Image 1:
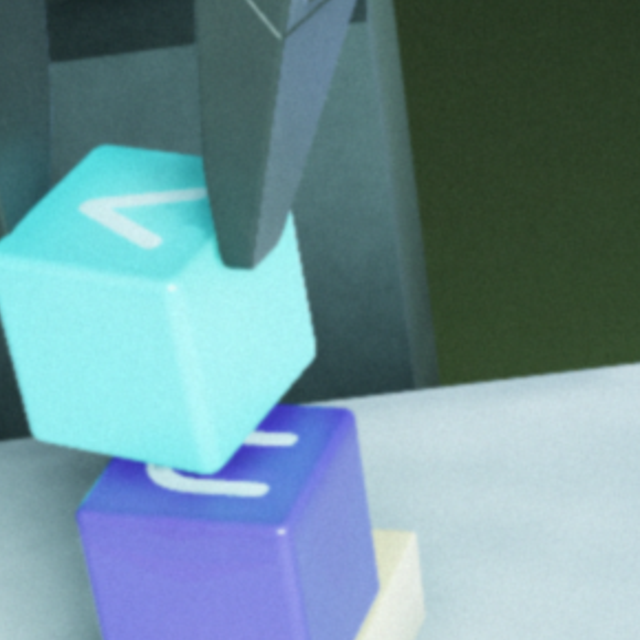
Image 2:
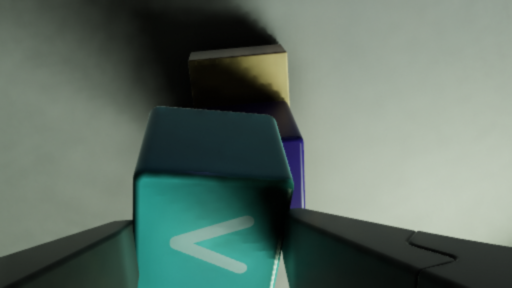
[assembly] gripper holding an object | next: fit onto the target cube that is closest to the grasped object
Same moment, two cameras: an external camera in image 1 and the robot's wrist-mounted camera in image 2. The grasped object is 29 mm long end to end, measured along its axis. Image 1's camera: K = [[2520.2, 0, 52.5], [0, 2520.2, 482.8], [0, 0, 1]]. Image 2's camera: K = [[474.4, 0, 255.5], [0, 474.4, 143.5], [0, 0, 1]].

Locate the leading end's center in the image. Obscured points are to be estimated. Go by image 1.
(175, 398)
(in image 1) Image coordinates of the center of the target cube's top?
(215, 458)
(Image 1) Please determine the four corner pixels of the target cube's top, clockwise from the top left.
(150, 393), (358, 403), (287, 530), (68, 514)
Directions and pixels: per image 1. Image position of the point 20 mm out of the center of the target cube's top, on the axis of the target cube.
(191, 322)
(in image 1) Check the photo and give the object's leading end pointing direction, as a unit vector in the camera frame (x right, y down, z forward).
[0.21, 0.79, 0.58]
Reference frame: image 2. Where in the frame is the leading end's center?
(209, 162)
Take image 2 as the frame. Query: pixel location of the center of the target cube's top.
(249, 193)
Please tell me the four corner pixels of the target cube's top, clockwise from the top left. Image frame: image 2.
(185, 147), (304, 136), (307, 234), (199, 245)
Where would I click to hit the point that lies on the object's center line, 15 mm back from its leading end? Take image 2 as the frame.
(209, 197)
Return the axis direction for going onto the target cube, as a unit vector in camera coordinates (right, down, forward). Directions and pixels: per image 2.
[-0.08, -0.41, 0.91]
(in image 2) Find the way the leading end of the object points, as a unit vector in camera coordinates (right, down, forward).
[-0.09, -0.47, 0.88]
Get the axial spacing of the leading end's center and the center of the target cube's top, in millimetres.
2 mm
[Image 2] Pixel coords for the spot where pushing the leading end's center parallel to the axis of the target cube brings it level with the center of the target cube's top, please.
(209, 159)
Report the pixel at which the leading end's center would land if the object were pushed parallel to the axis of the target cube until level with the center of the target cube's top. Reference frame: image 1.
(177, 410)
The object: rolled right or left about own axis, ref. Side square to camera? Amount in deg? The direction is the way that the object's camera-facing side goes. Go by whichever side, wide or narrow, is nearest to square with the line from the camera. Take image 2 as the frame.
Right, 5°
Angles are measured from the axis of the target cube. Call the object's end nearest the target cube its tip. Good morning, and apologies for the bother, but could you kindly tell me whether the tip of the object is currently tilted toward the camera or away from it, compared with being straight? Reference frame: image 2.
Toward
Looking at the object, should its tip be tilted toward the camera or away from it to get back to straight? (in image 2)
away
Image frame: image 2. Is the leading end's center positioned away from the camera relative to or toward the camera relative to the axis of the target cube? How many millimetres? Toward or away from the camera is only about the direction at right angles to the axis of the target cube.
Toward, 10 mm
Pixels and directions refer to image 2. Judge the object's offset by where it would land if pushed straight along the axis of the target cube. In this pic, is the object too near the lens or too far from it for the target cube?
Too near
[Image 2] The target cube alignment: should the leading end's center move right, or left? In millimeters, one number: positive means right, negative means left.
10
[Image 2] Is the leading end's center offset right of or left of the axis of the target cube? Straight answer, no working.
Left
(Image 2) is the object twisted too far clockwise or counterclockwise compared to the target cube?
clockwise
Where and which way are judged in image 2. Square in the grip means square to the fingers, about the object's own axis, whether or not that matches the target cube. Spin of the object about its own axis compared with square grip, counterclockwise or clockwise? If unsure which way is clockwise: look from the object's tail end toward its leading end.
Clockwise
